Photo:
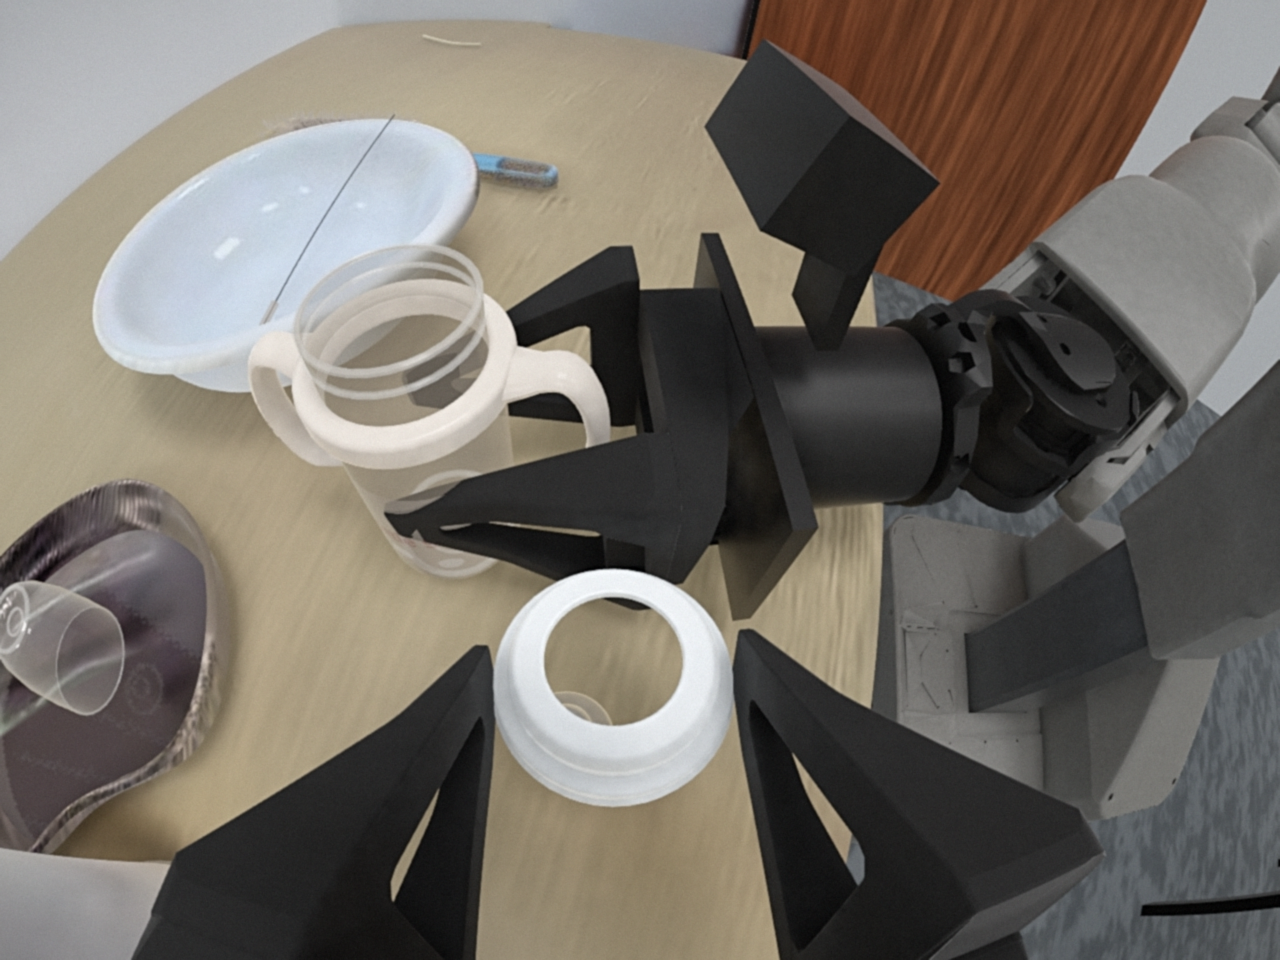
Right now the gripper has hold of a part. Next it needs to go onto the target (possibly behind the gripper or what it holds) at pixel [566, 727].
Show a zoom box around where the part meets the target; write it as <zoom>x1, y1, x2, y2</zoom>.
<zoom>420, 530, 750, 860</zoom>
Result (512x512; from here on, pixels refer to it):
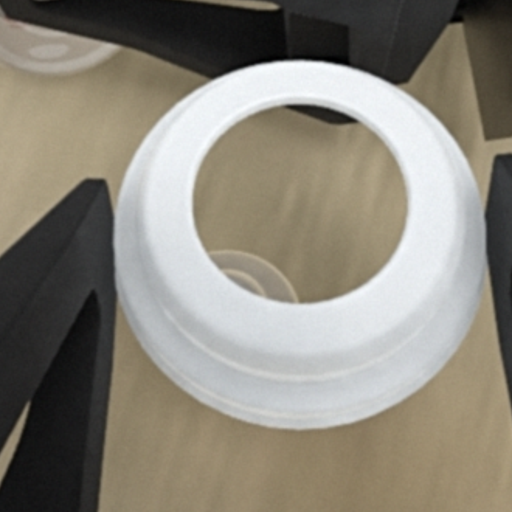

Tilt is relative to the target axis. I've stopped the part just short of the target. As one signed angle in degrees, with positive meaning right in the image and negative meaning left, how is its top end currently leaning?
-4°

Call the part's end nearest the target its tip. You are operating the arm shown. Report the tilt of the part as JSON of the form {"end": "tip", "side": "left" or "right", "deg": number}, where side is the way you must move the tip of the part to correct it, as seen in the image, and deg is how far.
{"end": "tip", "side": "left", "deg": 4}
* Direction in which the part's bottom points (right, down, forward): [-0.05, 0.58, 0.81]
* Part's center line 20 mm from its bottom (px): (300, 205)
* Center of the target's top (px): (226, 306)

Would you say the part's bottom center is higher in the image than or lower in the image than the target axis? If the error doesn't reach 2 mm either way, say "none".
Higher
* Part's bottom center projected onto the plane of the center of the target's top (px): (295, 254)

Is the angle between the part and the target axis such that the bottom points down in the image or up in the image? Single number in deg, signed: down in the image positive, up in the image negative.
4

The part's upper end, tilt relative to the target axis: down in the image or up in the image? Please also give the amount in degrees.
Up, 4 deg
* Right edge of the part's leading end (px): (483, 244)

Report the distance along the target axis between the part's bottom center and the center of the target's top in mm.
Can't tell exactly from nearly end-on: about 0 to 12 mm. A look from the side would help.
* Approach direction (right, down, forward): [-0.12, 0.52, 0.85]
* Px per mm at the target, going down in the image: 6.7
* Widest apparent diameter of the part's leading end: 367 px
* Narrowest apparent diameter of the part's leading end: 347 px
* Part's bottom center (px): (299, 246)
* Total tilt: 5 deg
